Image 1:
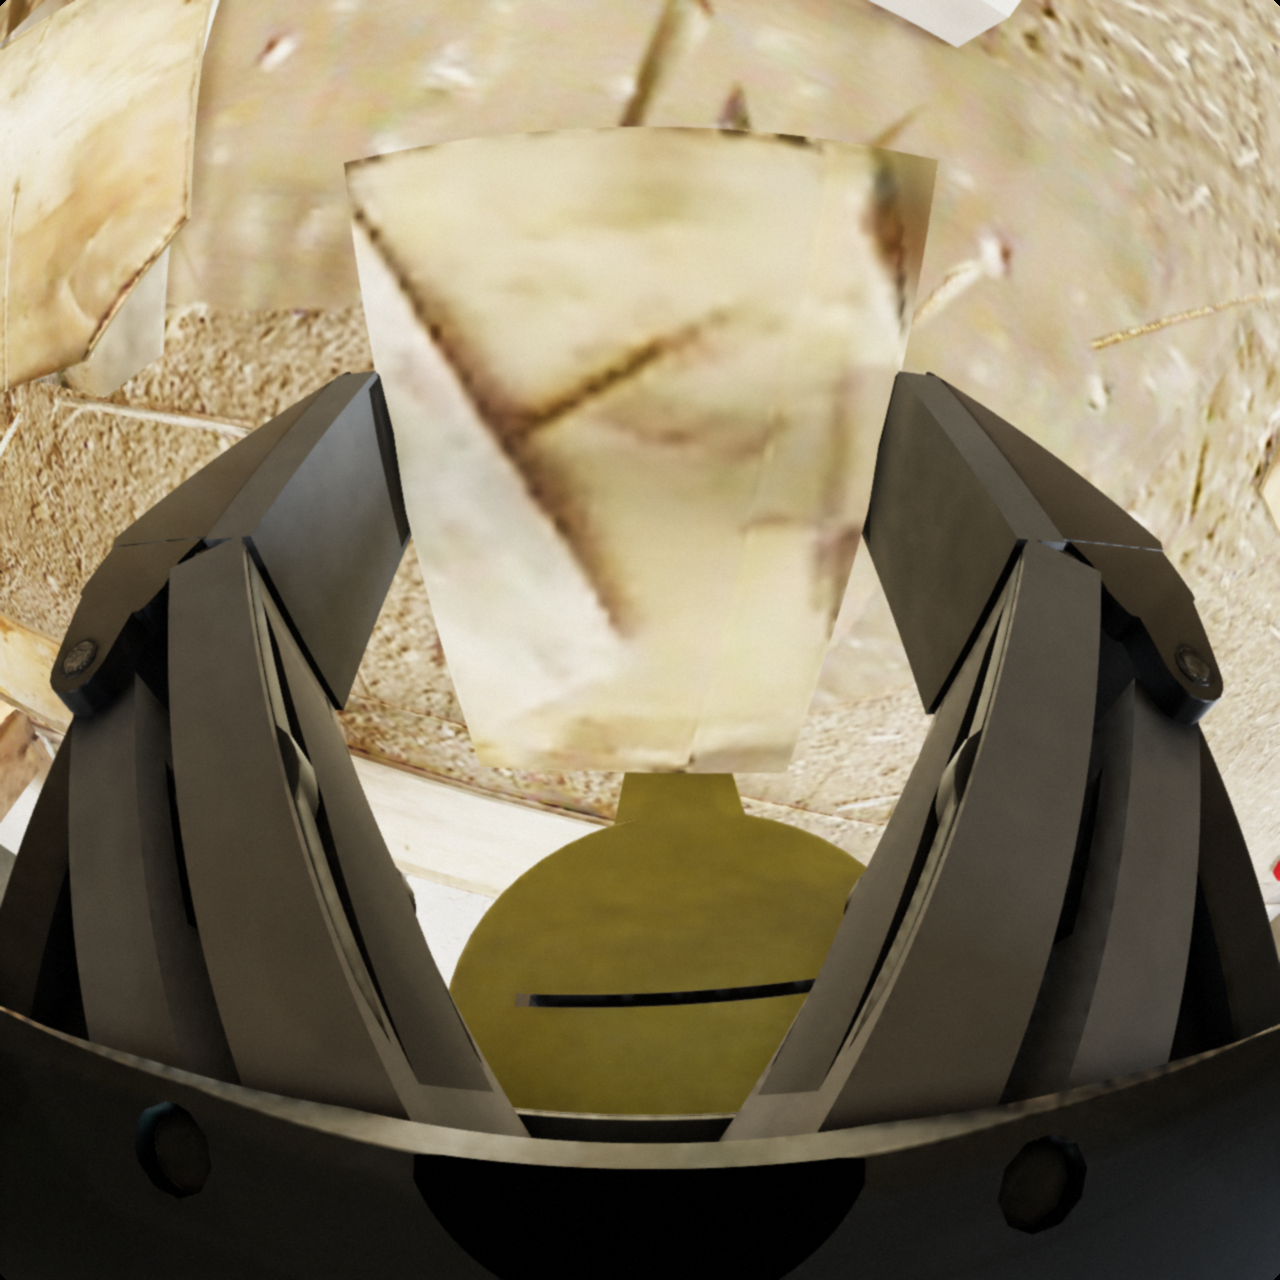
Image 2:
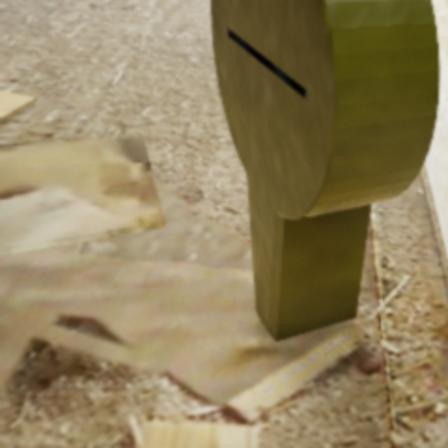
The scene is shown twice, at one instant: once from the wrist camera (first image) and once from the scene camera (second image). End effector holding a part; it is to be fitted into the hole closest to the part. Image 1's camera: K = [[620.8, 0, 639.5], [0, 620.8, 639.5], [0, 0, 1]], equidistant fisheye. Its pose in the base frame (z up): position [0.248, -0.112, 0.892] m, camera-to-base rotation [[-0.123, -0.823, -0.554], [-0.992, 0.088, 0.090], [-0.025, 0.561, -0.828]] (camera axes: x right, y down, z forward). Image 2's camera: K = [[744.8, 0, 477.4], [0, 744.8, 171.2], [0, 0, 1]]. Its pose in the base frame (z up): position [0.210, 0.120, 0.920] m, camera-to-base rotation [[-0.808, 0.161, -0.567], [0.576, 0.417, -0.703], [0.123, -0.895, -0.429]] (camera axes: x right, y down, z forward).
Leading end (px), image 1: [633, 769]
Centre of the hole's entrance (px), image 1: [685, 997]
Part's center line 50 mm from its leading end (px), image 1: [637, 532]
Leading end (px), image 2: [154, 177]
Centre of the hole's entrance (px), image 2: [262, 60]
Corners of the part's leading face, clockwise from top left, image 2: [143, 137], [167, 220], [168, 227], [144, 143]
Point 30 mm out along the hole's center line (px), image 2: [165, 67]
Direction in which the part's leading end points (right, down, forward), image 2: [0.88, -0.10, 0.46]
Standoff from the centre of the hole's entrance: 36.9 mm
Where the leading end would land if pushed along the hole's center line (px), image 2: [270, 159]
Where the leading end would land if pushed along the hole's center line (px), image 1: [654, 874]
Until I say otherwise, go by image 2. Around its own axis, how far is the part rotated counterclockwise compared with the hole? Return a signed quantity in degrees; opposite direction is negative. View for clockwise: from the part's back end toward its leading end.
1
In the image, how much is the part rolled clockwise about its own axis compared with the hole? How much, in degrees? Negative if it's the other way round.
-1
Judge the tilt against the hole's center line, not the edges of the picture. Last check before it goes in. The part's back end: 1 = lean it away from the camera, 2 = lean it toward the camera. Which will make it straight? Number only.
2
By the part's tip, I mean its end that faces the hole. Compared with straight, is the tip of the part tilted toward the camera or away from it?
The tip is tilted 8° toward the camera.
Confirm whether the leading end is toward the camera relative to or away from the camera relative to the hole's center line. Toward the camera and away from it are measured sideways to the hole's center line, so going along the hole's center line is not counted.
Away
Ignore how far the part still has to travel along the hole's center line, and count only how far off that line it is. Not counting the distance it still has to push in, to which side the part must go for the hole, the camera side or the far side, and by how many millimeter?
To the camera side, 6.6 mm.
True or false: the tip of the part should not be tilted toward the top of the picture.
False
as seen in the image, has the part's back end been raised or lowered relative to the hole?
it's been raised.
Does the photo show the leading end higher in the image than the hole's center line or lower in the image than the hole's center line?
Lower
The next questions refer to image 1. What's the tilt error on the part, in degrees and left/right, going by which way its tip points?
8° left
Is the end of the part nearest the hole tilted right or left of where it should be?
left
